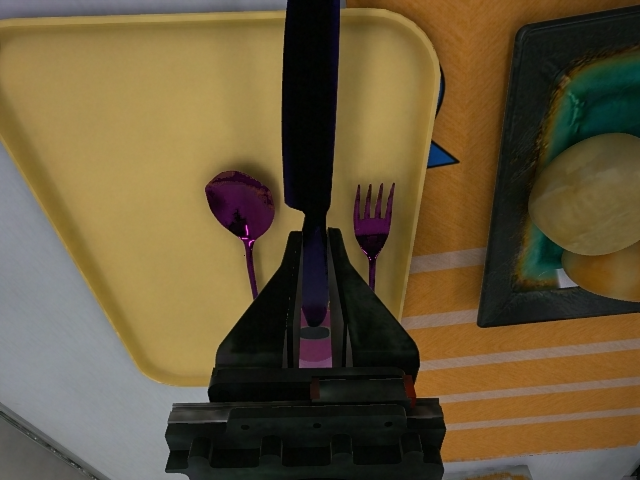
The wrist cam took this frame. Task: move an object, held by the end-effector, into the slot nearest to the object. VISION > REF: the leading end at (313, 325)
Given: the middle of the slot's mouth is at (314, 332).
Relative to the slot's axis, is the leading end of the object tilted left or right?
left
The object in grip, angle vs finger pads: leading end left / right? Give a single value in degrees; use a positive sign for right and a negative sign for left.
0
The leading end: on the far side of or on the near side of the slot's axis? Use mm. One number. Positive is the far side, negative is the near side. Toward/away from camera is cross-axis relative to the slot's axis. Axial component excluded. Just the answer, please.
+4.8
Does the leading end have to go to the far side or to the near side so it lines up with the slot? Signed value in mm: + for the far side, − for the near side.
-4.8
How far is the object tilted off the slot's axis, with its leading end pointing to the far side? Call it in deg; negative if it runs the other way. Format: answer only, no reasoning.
-2
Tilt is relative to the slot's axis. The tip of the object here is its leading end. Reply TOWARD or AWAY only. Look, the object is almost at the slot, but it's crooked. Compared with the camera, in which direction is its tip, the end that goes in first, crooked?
TOWARD
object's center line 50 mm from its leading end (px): (313, 283)
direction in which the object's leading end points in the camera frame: [-0.01, 0.61, 0.79]
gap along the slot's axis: 0.3 mm
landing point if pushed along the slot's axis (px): (313, 325)
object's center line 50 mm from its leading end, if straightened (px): (310, 286)
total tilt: 3°
